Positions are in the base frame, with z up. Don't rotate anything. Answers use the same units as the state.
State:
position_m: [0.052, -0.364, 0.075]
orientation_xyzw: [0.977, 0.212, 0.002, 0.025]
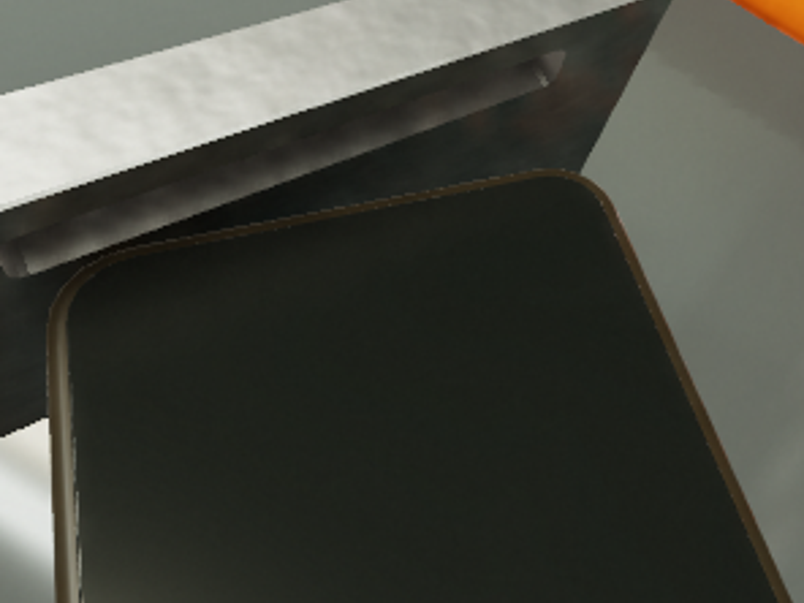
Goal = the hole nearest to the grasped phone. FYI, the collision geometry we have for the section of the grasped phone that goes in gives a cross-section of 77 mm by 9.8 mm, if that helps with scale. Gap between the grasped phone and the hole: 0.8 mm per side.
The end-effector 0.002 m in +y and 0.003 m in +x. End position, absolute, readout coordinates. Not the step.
[0.055, -0.362, 0.075]
